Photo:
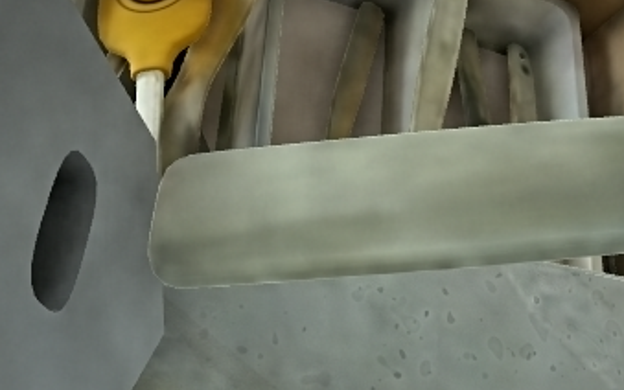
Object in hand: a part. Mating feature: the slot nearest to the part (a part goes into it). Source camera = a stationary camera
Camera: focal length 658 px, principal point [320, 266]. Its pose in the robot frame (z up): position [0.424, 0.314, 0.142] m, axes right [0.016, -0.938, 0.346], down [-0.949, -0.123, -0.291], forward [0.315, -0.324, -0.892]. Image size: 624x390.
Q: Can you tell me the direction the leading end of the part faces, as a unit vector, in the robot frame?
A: [-0.02, 0.85, -0.52]
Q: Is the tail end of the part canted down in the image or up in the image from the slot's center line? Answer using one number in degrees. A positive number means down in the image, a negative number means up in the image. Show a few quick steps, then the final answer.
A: Leading end at [160, 221]
30 mm back along its center line: [413, 199]
If it were straight, that would be at [413, 205]
The difference has a component of 6.3 px up in the image
At about 9.04 px/mm, that's 6.3 / 9.04 = 0.7 mm
Its tail end leans asin(0.7 / 30) = 1° that way, so its leading end points down in the image
Final answer: -1
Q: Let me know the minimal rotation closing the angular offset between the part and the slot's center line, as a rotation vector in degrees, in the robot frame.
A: [0, -1, -1]
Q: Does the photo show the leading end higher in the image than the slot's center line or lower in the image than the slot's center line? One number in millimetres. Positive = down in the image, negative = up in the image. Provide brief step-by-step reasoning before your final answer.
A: Leading end at [160, 221], slot at [66, 228]
Gap along the axis ≈ 12.0 mm
Pushed straight in, it lands at [68, 226]
Its miss has a component of 1.1 px up in the image
Scale that way ≈ 8.19 px/mm
Offset = 1.1 / 8.19 = 0.1 mm
Final answer: -0.1
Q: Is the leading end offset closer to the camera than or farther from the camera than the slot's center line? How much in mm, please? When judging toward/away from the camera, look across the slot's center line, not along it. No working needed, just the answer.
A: farther, 0.4 mm
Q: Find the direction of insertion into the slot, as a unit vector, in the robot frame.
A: [0.00, 0.86, -0.52]
